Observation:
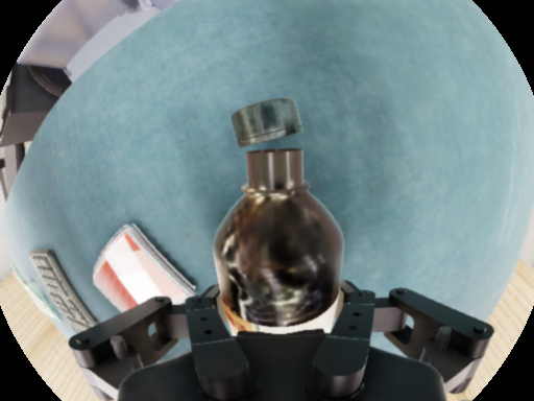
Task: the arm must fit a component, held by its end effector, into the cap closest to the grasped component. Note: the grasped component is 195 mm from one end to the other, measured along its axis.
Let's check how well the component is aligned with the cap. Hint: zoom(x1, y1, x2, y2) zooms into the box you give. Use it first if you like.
zoom(200, 110, 450, 360)
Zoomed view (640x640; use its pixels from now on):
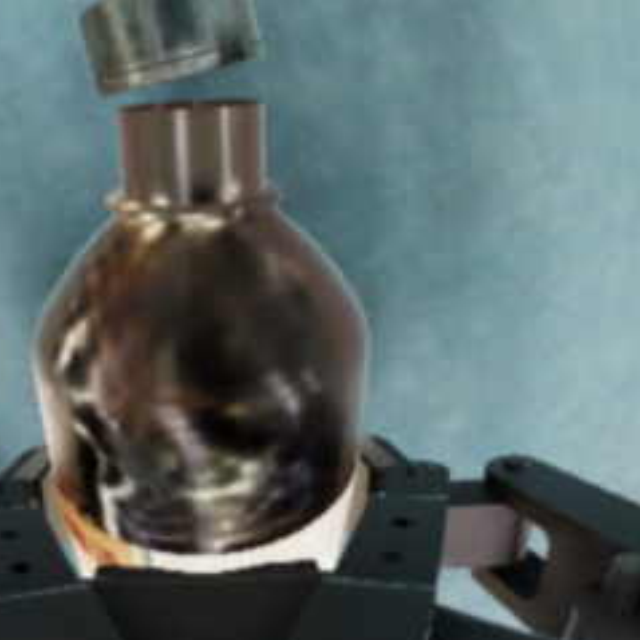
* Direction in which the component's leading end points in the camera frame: [-0.06, -0.95, -0.30]
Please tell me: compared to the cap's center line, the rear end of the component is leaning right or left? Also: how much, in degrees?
Left, 11.4 degrees
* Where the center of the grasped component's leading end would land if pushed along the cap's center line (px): [182, 76]
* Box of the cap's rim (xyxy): [104, 58, 257, 97]
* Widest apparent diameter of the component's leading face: 147 px
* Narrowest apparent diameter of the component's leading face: 8 px
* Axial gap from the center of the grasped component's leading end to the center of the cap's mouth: 0.005 m
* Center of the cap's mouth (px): [180, 77]
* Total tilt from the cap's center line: 11.4 degrees
